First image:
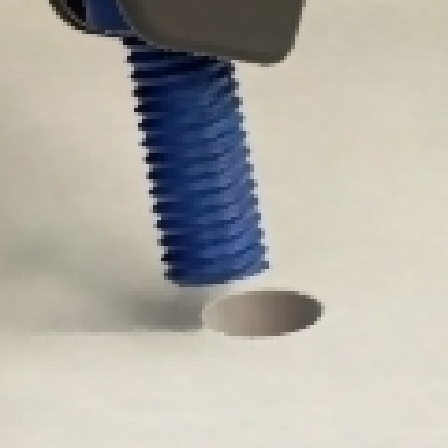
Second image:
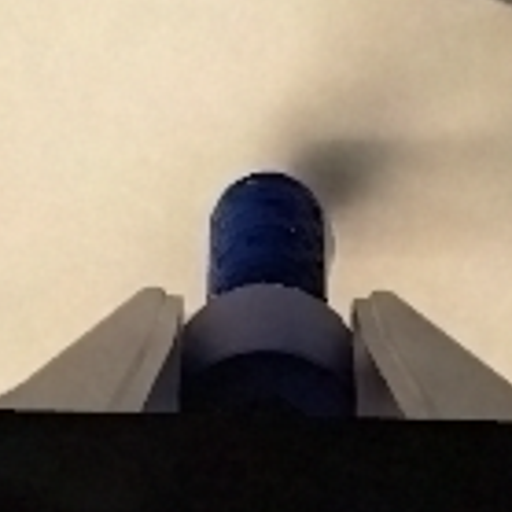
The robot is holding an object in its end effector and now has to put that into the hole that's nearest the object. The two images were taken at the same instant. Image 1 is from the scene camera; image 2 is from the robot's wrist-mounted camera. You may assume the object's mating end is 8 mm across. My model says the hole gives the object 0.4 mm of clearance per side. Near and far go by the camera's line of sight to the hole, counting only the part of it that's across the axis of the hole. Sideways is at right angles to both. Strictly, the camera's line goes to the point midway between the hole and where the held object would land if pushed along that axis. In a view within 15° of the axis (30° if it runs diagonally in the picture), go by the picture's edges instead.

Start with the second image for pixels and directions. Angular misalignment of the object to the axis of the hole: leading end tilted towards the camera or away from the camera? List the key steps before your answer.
Leading end at x=267, y=223
20 mm back along its center line: x=266, y=379
If it were straight, that would be at x=202, y=379
The difference has a component of 26.1 px towards the camera
At about 14.99 px/mm, that's 26.1 / 14.99 = 1.7 mm
Its back end leans asin(1.7 / 20) = 5° that way, so its leading end points away from the camera
Answer: away

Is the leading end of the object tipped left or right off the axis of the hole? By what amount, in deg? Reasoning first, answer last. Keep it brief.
Leading end at x=267, y=223
20 mm back along its center line: x=266, y=379
If it were straight, that would be at x=202, y=379
The difference has a component of 59.9 px right
At about 16.46 px/mm, that's 59.9 / 16.46 = 3.6 mm
Its back end leans asin(3.6 / 20) = 10° that way, so its leading end points left
Answer: 10° left

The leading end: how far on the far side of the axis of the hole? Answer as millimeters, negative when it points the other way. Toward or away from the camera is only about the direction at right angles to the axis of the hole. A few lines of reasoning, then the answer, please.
The second image: leading end at x=267, y=223, hole at x=273, y=241
The first image: leading end at x=217, y=274, hole at x=261, y=312
Let g be the gap along the axis, d the offset away from the second image's camera, and s the offset to the right in the second image
s ≈ -0.9 mm
In the second image it looks -0.9 mm out along the axis: 0.49 g + 0.87 d = -0.9
In the first image it looks 3.1 mm out along the axis: 0.92 g + 0.03 d + 0.38 s = 3.1
Solving: g = 3.8 mm, d = -3.2 mm
Answer: -3.2

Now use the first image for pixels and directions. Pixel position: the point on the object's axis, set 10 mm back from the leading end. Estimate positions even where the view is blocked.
x=195, y=144

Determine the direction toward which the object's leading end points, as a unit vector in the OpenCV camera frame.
[0.16, 0.95, 0.26]

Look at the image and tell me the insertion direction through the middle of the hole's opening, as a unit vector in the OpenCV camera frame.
[0.06, 0.90, 0.42]

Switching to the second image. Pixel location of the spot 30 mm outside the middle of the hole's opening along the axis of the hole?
x=173, y=489

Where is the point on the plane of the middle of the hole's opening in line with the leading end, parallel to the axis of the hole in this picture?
x=277, y=197

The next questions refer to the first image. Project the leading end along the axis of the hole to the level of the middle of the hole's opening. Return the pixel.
x=220, y=320

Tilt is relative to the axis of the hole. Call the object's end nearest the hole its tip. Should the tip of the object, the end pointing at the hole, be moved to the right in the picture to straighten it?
No

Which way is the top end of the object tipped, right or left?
It's tipped left.
